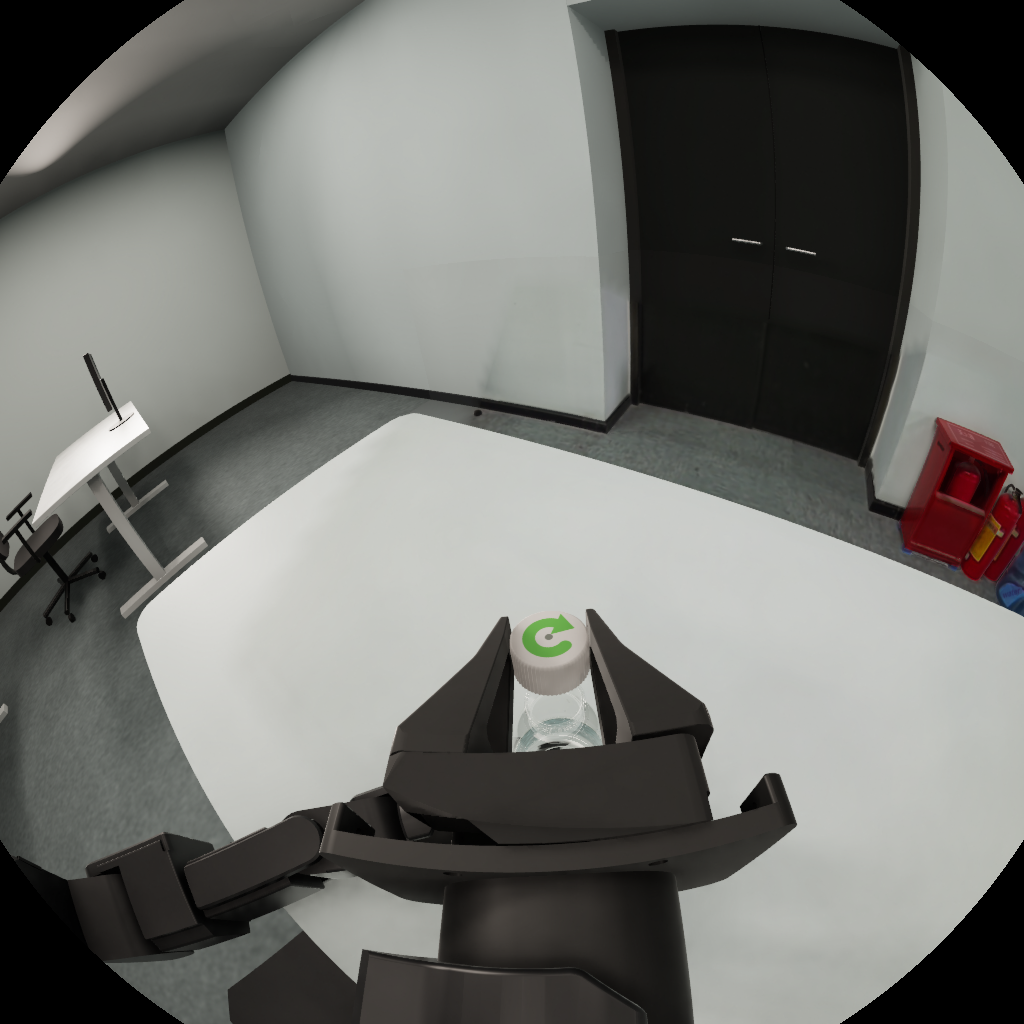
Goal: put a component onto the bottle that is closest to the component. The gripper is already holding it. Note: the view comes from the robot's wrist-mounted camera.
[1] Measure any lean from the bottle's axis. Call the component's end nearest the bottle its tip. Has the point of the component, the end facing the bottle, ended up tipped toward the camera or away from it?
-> Toward the camera
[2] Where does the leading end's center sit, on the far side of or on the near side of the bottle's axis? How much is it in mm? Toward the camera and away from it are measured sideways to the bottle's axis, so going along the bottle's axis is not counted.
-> 2.7 mm to the far side
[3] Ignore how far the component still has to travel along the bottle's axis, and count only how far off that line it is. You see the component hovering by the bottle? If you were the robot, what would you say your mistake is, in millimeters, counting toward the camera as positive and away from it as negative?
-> -2.7 mm
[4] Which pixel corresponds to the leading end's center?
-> [551, 664]
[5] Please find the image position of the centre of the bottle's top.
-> [554, 700]
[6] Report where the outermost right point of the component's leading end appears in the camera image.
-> [590, 659]
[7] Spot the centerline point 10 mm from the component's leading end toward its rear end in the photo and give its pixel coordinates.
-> [550, 648]
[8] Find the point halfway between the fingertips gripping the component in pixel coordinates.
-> [548, 624]
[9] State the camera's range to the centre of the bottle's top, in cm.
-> 20.0 cm
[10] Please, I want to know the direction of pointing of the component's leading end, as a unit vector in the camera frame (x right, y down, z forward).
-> [0.12, 0.86, 0.50]
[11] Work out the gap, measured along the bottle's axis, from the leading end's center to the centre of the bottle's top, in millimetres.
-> 30.5
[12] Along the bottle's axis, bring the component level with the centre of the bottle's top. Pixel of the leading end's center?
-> [554, 694]
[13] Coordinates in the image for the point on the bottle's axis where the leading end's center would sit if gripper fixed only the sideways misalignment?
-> [551, 670]
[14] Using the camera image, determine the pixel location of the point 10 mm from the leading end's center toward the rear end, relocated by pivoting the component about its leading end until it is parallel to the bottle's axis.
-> [550, 652]
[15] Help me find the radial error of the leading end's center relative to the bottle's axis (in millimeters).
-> 2.7
